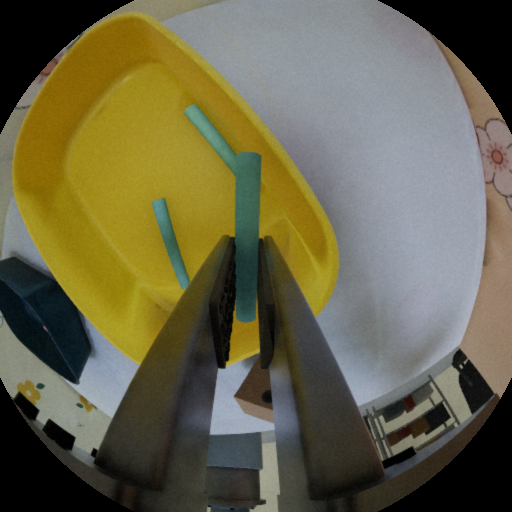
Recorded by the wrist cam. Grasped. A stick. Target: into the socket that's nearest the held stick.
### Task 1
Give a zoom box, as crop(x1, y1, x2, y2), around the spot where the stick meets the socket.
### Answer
crop(120, 190, 390, 460)
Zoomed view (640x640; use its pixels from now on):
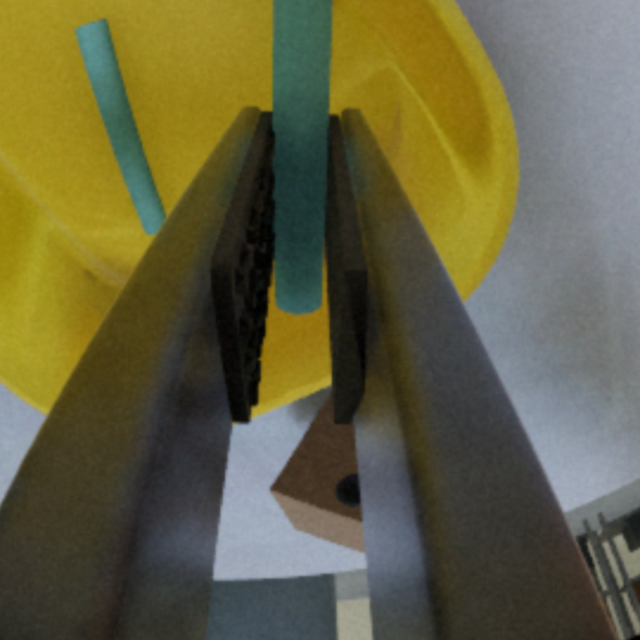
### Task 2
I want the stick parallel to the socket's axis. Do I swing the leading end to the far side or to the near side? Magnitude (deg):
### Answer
9° to the far side
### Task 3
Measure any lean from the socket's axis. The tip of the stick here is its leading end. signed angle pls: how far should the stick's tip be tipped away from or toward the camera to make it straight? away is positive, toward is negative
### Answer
+9°
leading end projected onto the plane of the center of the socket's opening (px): x=362, y=500
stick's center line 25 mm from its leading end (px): x=299, y=181
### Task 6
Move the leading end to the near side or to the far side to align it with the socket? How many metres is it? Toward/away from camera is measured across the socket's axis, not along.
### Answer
0.0051 m to the far side
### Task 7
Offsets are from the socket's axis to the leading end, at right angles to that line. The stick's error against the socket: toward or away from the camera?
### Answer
Toward
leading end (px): x=298, y=304
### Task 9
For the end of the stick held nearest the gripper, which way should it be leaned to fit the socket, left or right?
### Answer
left
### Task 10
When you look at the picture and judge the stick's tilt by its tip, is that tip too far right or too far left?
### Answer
The tip is too far left.
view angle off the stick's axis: 61°
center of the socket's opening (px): x=355, y=489
